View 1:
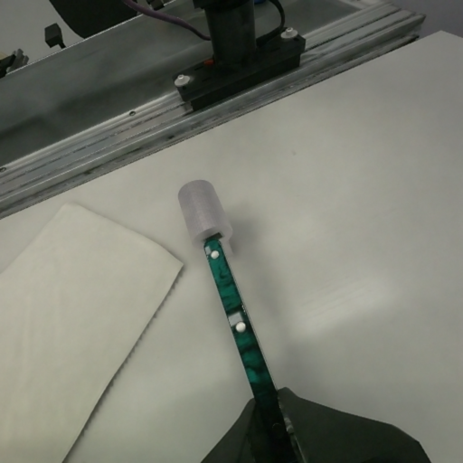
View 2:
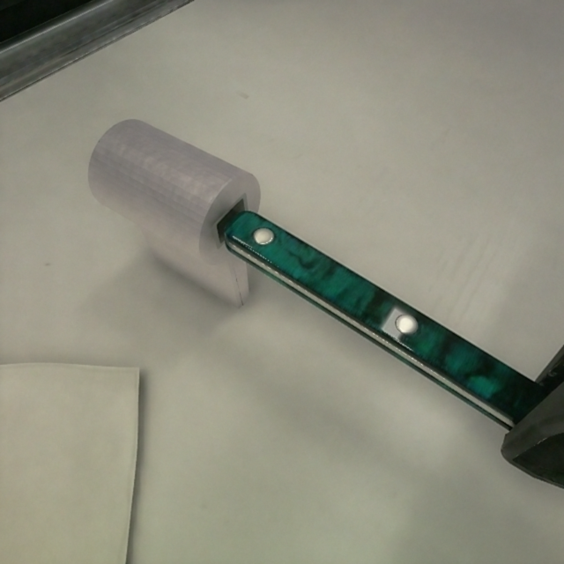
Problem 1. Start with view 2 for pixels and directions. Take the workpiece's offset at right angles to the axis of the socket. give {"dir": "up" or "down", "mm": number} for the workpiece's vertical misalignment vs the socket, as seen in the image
{"dir": "down", "mm": 1.2}
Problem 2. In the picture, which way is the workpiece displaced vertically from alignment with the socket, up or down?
Down
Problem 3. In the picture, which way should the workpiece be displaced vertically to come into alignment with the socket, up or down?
Up
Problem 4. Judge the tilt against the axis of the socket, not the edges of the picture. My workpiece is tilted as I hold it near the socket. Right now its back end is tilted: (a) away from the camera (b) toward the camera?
a
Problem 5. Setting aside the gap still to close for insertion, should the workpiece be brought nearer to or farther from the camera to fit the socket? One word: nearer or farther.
farther
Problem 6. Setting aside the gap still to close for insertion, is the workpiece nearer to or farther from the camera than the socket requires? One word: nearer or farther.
nearer
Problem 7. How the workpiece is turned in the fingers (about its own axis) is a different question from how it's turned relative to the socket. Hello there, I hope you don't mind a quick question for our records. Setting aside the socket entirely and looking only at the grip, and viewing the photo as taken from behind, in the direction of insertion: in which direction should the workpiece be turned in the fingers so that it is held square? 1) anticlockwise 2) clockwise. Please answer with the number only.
2
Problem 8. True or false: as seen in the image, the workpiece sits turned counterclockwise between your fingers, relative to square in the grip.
True
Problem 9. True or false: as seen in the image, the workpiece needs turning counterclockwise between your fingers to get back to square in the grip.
False
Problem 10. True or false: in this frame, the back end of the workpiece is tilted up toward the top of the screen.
False
